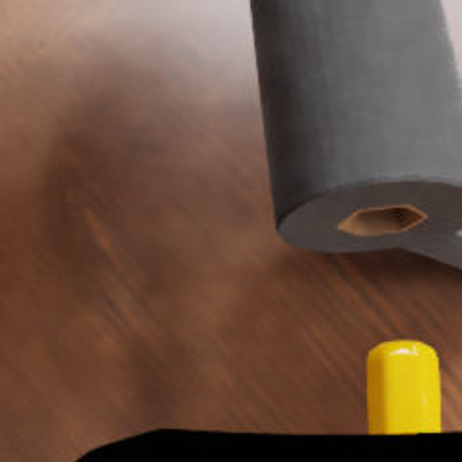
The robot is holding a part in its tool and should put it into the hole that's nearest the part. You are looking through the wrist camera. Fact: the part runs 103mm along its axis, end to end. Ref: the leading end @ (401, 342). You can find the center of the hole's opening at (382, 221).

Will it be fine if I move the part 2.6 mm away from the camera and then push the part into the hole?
Not yet. That move goes the wrong way. Tilt the part's tail end 6 degrees right and 3 degrees away from the camera, pivoting on its leading end. Shift the part 2.6 mm toward the camera. Then push it straight in.
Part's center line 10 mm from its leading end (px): (404, 412)
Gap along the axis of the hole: 17.4 mm
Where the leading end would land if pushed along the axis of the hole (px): (384, 226)
